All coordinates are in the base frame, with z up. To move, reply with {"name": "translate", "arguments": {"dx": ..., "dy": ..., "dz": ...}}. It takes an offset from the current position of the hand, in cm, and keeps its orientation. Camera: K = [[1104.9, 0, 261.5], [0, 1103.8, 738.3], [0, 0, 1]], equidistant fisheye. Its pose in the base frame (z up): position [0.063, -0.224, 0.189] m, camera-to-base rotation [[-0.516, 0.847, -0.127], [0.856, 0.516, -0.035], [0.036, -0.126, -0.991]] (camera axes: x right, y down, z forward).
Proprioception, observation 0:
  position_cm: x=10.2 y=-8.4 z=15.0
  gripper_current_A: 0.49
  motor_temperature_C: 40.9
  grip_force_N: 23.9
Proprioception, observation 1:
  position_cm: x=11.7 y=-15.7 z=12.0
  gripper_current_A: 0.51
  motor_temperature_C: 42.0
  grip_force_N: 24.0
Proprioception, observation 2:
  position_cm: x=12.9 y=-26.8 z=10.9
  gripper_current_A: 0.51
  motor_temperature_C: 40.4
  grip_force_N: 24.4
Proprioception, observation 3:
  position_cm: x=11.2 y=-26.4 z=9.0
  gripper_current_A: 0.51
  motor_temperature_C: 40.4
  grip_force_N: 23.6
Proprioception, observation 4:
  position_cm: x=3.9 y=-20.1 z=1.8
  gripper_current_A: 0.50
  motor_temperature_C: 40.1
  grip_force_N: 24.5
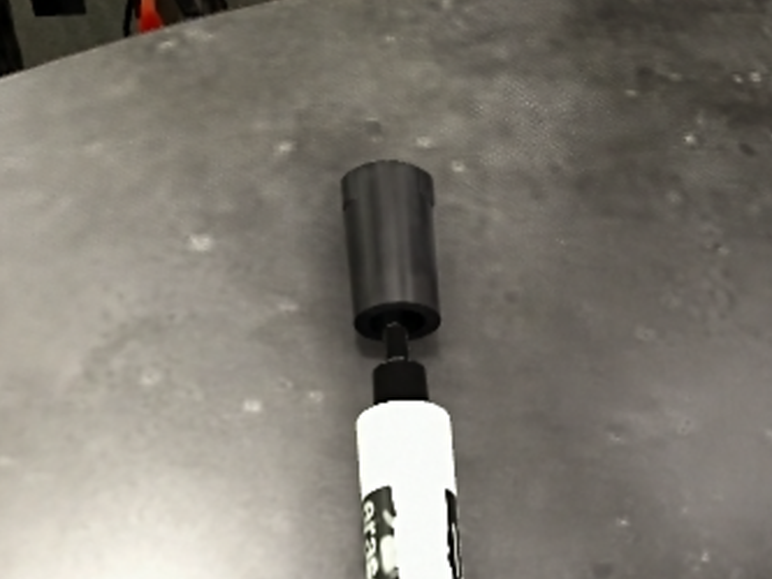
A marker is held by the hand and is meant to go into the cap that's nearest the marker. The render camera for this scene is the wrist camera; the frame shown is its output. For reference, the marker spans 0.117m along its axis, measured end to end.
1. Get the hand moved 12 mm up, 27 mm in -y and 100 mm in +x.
{"name": "translate", "arguments": {"dx": 10.0, "dy": -2.7, "dz": 1.2}}
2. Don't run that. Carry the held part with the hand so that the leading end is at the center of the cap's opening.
{"name": "translate", "arguments": {"dx": -0.3, "dy": 0.0, "dz": -0.5}}
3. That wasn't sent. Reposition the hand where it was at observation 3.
{"name": "translate", "arguments": {"dx": 7.3, "dy": -6.3, "dz": 7.2}}
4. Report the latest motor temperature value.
40.1 C
